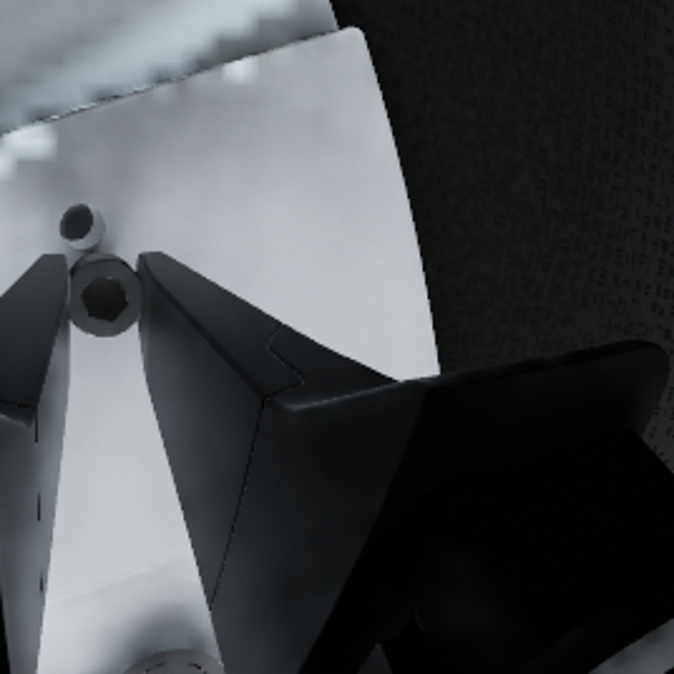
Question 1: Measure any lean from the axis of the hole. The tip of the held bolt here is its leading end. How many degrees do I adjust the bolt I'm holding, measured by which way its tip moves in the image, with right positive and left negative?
-5°
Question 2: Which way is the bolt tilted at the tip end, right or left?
Right
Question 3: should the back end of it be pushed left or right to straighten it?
right
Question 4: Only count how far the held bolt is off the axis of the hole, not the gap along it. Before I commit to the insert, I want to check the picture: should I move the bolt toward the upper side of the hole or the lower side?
Move it toward the upper side in the picture.
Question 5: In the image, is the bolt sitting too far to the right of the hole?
Yes
